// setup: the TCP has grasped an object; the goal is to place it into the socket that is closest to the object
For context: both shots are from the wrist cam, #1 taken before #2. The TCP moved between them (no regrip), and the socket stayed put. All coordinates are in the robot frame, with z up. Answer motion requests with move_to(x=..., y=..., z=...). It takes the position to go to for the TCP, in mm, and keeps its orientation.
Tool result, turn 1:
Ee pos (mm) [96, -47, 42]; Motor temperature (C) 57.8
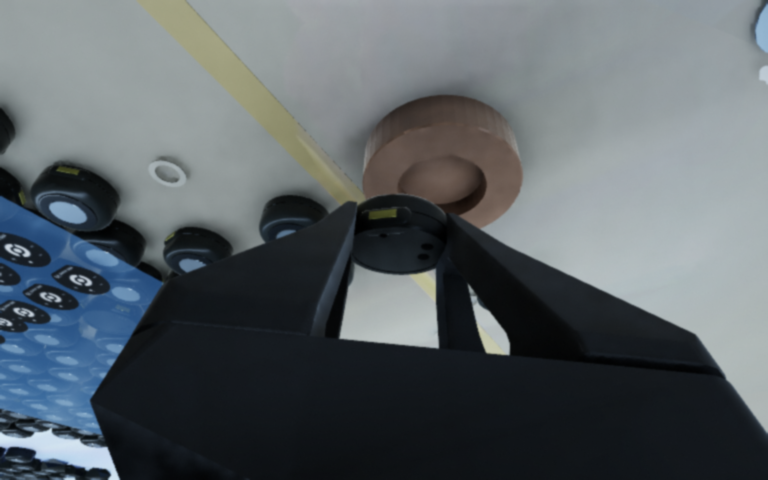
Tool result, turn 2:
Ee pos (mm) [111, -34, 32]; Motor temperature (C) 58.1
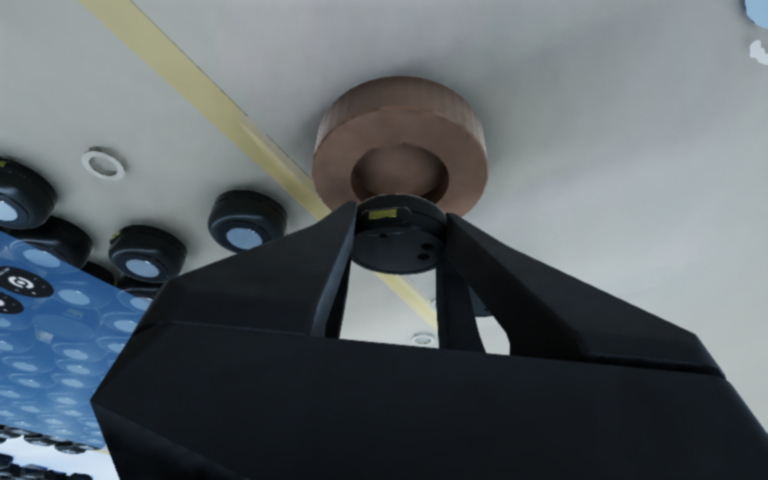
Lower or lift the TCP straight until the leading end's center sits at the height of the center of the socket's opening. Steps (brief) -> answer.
Now at [111, -34, 32]
Move by [0, 0, -16]
x: 111 + 0 = 111
y: -34 + 0 = -34
z: 32 - 16 = 16
Answer: move_to(x=111, y=-34, z=16)
